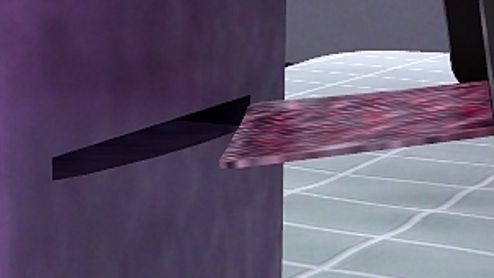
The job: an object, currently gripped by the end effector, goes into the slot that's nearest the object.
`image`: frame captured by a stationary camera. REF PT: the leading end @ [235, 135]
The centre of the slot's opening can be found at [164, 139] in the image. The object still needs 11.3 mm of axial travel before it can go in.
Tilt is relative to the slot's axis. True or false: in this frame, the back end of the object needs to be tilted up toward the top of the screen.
False
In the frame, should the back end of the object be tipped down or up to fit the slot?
down
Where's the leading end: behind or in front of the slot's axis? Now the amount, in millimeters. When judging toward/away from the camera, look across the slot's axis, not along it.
in front, 1 mm
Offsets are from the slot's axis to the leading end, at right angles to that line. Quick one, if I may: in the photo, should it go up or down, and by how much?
Down, 2 mm
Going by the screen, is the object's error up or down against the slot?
The error is up on the screen.
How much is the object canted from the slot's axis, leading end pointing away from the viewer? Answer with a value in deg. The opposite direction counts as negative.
-19
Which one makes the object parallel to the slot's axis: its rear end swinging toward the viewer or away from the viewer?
toward
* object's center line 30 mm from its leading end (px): [455, 107]
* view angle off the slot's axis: 63°
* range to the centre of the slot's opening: 20.0 cm
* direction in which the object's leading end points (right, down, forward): [-0.98, 0.12, 0.16]
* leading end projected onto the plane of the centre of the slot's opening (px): [162, 128]
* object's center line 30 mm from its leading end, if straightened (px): [448, 153]
